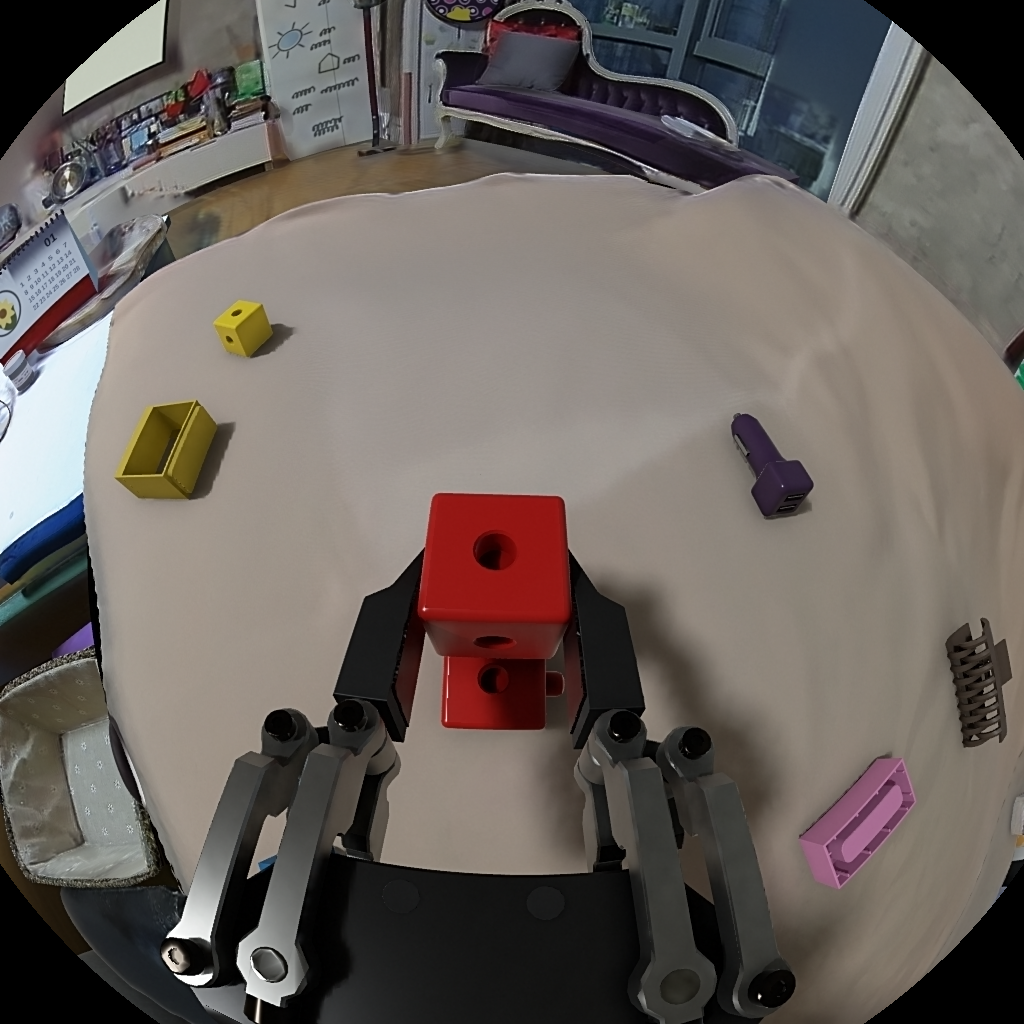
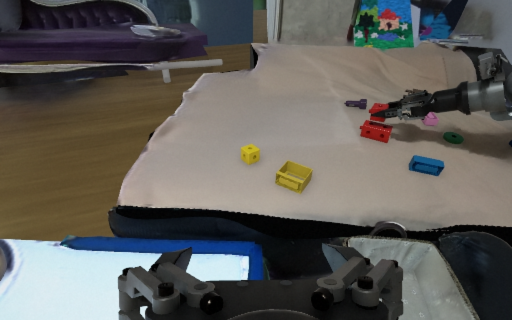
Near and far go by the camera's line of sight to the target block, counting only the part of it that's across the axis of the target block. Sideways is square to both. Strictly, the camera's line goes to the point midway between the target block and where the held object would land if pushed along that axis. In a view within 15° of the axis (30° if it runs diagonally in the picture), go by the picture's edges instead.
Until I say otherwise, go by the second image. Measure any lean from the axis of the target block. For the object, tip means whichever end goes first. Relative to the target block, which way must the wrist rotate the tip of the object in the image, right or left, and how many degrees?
Left, 6 degrees
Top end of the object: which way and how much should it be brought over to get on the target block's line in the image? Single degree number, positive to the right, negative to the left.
6°
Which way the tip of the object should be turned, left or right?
It should be turned to the left.
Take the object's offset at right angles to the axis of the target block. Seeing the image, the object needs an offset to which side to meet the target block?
The right
